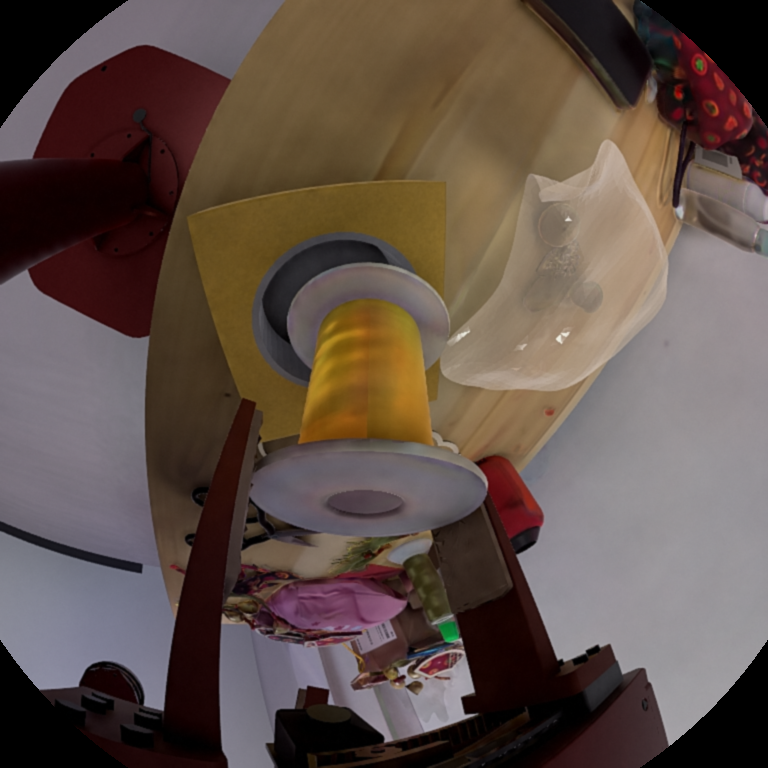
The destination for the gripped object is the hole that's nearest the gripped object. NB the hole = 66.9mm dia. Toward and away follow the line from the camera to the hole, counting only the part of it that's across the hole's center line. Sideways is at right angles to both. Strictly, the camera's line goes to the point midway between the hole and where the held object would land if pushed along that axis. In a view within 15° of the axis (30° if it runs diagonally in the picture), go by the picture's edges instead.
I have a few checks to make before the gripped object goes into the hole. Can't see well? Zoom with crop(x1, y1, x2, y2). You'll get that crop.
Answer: crop(190, 50, 640, 500)
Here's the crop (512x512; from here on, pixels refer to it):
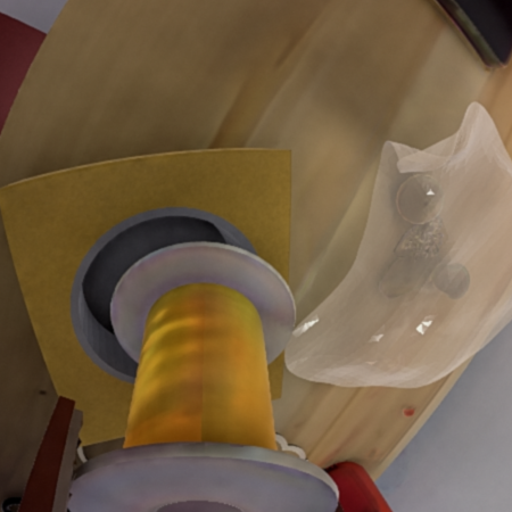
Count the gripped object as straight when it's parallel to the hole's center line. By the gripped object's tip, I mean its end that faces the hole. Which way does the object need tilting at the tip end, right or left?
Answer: Left
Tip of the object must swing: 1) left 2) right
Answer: 1
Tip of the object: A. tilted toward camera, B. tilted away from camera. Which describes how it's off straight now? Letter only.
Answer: A
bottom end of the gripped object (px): [202, 321]
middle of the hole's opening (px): [172, 306]
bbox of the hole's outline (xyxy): [78, 215, 257, 380]
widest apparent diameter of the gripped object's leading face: 184 px
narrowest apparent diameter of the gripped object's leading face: 139 px
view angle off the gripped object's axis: 41°
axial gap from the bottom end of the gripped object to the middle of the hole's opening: 15 mm
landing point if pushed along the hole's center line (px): [191, 302]
